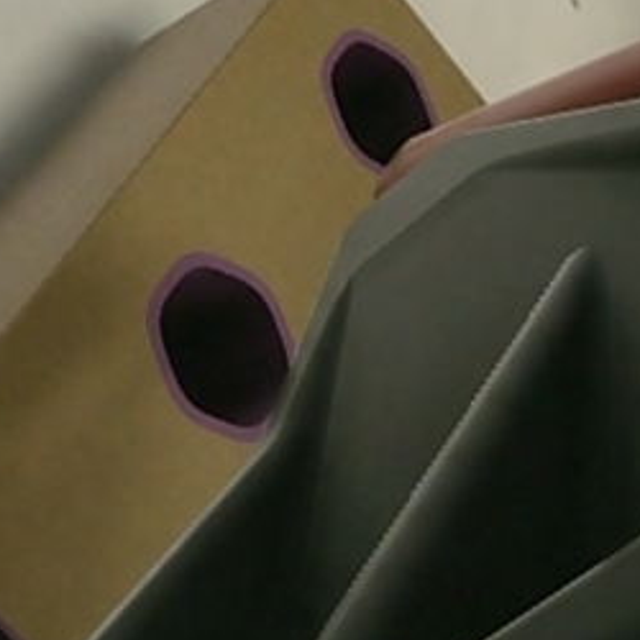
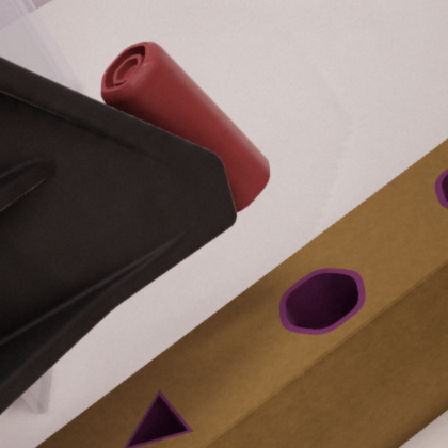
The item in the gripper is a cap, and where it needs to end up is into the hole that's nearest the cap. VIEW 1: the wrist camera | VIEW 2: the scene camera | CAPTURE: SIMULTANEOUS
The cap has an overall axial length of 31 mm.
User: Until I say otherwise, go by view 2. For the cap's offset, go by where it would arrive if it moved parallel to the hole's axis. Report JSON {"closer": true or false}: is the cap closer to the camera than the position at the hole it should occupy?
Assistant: {"closer": false}
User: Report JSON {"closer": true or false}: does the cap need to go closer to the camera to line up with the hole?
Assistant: {"closer": true}
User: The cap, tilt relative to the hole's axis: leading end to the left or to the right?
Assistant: Right
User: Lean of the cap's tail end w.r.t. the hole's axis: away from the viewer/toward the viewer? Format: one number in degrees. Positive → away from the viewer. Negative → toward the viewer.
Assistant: -1
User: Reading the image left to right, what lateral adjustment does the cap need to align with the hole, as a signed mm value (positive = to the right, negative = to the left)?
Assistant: +3.7 mm
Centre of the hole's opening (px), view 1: (226, 346)
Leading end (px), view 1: (441, 220)
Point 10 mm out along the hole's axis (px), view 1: (306, 309)
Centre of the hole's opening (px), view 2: (321, 300)
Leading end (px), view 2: (241, 186)
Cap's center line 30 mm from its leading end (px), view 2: (127, 69)
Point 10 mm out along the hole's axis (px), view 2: (303, 262)
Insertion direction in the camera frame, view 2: [0.44, 0.67, 0.60]
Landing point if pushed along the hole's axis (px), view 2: (299, 302)
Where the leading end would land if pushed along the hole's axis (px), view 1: (187, 340)
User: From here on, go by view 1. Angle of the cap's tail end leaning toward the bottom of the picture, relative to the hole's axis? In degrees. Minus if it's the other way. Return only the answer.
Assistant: 3
